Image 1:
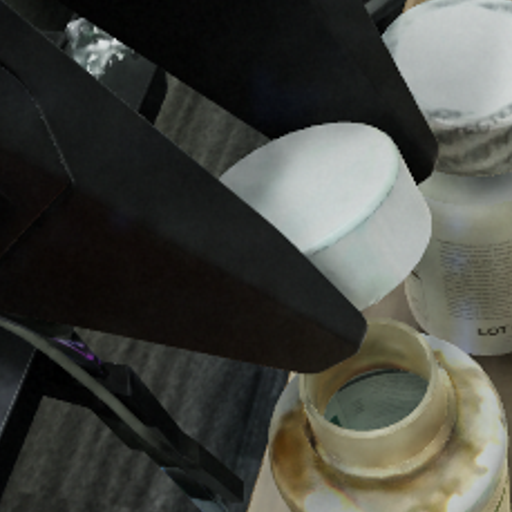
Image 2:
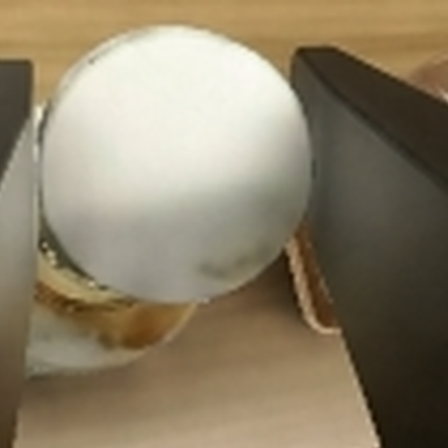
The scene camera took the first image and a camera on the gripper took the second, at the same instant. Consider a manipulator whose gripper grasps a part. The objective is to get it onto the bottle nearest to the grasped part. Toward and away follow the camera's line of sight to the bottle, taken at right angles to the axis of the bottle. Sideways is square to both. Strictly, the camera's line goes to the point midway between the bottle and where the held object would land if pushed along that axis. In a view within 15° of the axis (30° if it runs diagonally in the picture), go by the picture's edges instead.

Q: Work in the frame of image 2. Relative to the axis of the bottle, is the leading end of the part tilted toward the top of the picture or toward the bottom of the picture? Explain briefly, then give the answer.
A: Leading end at [166, 158]
10 mm back along its center line: [176, 170]
If it were straight, that would be at [192, 136]
The difference has a component of 33.0 px toward the bottom of the picture
At about 10.29 px/mm, that's 33.0 / 10.29 = 3.2 mm
Its rear end leans asin(3.2 / 10) = 19° that way, so its leading end points toward the top of the picture
So: up

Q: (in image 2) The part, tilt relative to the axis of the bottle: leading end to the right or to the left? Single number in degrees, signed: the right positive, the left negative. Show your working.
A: Leading end at [166, 158]
10 mm back along its center line: [176, 170]
If it were straight, that would be at [192, 136]
The difference has a component of 15.3 px to the left
At about 10.23 px/mm, that's 15.3 / 10.23 = 1.5 mm
Its rear end leans asin(1.5 / 10) = 9° that way, so its leading end points to the right
So: +9
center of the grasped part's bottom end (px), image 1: [331, 255]
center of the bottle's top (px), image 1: [368, 374]
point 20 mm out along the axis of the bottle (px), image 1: [344, 302]
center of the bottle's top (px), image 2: [110, 208]
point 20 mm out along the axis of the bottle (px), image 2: [145, 179]
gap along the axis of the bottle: 30.4 mm
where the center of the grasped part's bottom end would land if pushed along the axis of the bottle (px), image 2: [109, 206]
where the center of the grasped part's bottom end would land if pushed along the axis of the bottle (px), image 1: [370, 373]
